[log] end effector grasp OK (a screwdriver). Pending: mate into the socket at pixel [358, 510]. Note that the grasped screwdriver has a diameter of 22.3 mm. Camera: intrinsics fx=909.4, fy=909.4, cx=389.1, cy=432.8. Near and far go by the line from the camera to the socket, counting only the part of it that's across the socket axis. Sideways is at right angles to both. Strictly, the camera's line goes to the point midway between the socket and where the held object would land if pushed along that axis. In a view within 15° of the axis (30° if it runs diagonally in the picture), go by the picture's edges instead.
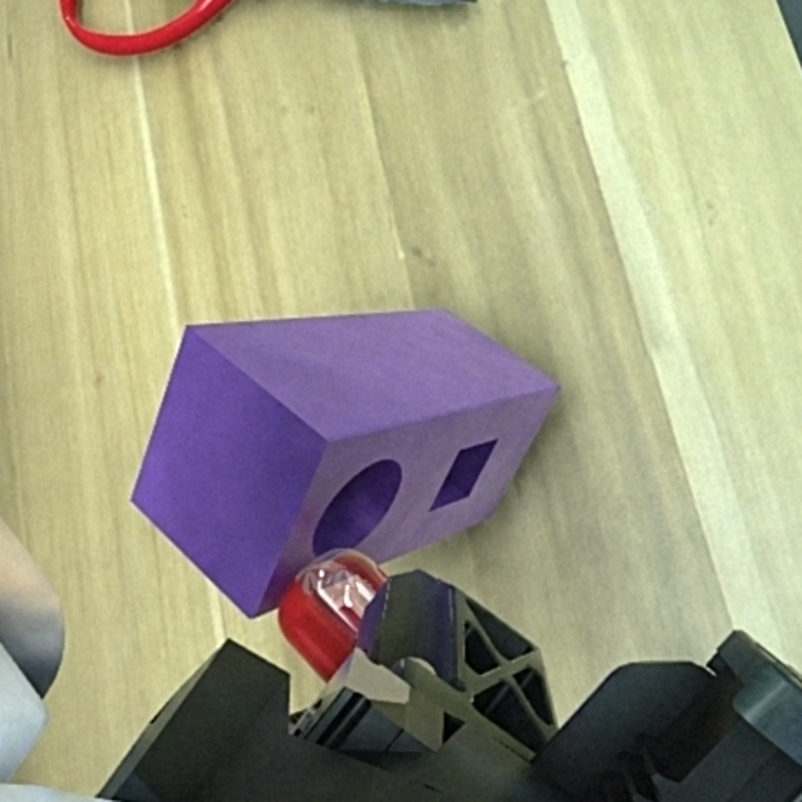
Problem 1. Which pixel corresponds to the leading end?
(310, 580)

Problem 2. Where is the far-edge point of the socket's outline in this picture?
(375, 528)

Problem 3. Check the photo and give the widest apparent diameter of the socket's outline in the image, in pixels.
125

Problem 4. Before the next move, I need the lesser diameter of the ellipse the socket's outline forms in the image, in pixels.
51

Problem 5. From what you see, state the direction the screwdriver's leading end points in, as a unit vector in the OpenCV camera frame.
[-0.68, -0.60, 0.43]

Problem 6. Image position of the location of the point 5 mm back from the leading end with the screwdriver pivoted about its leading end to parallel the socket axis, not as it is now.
(328, 596)

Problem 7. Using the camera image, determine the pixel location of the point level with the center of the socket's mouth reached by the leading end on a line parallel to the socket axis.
(307, 576)
